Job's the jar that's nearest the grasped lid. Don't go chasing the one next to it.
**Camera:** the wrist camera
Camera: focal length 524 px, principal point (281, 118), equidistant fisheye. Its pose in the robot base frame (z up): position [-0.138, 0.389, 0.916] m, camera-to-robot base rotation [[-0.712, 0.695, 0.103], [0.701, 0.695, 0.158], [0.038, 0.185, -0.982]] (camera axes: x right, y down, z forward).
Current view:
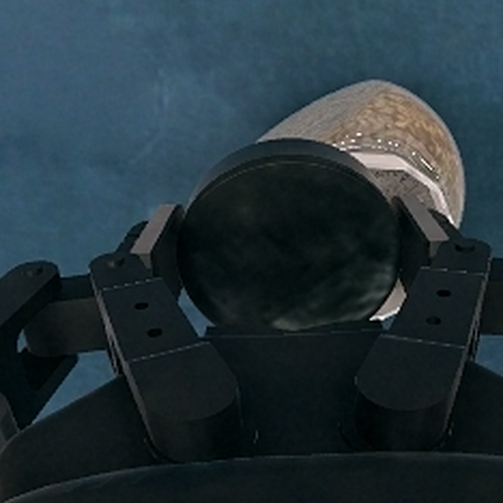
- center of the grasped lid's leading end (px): (289, 238)
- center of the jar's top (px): (371, 247)
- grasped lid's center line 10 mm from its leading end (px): (289, 255)
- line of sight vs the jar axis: 28°
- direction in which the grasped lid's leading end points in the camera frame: [-0.01, -0.28, 0.96]
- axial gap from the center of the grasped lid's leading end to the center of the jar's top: 0.58 cm
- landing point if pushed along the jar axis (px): (288, 230)

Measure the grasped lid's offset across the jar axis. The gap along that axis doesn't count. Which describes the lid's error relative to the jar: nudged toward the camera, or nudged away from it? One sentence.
It's nudged toward the camera.

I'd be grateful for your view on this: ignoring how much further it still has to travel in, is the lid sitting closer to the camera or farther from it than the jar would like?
closer

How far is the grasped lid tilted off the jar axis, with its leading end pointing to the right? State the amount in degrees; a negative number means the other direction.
3

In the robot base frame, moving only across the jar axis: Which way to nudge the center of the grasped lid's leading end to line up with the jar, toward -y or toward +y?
+y

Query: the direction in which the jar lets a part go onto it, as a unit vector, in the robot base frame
[0.00, 0.00, -1.00]

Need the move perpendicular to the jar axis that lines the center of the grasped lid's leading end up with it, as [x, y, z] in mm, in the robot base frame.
[-14.1, 23.4, 0.0]

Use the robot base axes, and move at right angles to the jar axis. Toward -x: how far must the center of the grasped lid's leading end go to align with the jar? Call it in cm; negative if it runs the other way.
1.41

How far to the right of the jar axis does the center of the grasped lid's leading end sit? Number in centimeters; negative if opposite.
-2.32

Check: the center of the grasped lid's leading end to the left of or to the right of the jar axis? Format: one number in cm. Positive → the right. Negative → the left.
-2.32

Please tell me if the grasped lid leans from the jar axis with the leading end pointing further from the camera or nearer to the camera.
nearer

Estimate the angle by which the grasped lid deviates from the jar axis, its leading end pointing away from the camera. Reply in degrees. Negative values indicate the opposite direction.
-5
